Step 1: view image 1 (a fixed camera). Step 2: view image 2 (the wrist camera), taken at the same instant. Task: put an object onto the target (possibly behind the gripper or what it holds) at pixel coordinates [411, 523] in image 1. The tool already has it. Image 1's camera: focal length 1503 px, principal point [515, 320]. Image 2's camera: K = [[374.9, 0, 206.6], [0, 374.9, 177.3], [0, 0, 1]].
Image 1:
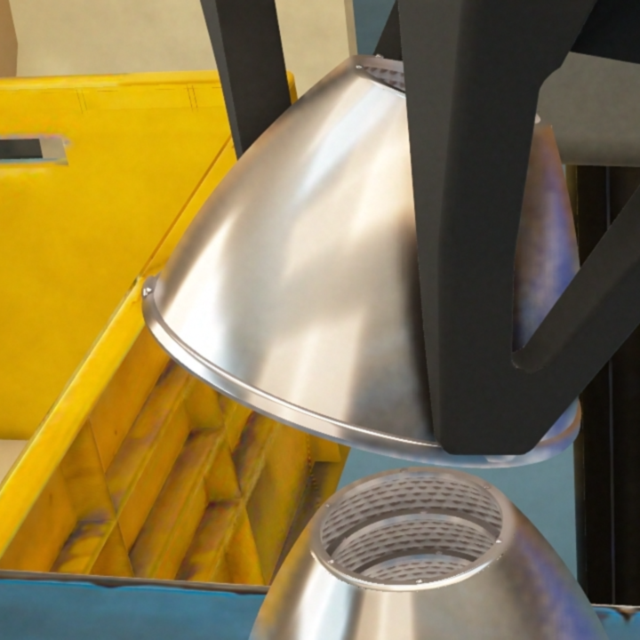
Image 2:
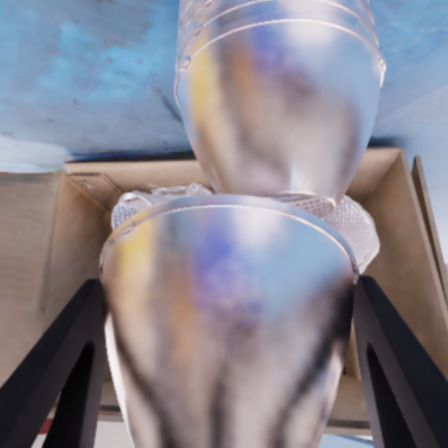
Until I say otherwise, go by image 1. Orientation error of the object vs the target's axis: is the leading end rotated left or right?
Left
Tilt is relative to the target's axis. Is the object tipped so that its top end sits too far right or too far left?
right
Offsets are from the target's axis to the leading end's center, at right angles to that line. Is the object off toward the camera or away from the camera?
away from the camera
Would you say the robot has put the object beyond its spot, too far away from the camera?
Yes
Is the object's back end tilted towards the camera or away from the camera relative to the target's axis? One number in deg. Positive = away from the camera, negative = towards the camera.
8.0
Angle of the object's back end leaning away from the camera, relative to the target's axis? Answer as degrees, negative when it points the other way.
8.0
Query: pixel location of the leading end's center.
[365, 358]
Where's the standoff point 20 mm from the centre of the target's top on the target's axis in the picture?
[401, 414]
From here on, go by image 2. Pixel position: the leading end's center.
[225, 279]
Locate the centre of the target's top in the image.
[281, 211]
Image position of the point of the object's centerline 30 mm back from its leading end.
[223, 395]
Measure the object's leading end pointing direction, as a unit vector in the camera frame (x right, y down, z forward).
[0.05, -0.69, 0.72]
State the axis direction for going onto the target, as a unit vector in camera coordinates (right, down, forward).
[0.02, -0.92, 0.40]
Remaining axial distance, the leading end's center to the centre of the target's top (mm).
20.8 mm
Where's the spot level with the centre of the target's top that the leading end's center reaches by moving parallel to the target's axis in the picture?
[225, 210]
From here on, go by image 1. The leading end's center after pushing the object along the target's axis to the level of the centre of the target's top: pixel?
[377, 467]
